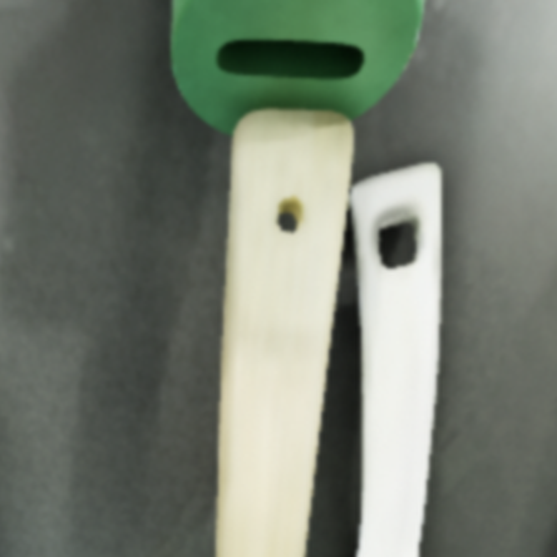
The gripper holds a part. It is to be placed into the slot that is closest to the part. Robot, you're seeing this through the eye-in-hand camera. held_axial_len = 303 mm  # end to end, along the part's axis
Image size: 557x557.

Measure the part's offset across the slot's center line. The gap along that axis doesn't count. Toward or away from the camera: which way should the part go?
Toward the camera
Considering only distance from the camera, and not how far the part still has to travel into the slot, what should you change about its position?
Move it closer to the camera
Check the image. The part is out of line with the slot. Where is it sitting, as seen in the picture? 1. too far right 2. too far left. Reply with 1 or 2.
1
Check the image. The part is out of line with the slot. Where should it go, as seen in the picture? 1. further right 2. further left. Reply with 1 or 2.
2
